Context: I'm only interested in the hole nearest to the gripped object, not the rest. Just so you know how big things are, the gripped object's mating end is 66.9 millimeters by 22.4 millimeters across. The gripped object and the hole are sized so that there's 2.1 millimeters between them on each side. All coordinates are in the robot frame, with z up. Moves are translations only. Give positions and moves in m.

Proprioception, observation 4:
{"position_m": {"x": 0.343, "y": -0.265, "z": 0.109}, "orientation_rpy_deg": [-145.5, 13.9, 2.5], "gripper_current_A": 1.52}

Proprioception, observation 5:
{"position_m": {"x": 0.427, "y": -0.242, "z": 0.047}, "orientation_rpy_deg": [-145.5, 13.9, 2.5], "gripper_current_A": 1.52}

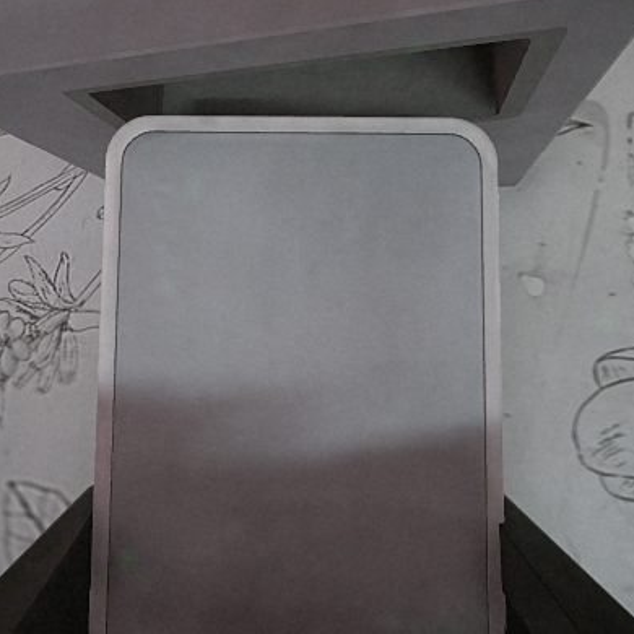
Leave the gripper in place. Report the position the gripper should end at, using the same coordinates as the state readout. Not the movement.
{"x": 0.427, "y": -0.242, "z": 0.047}
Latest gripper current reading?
1.52 A
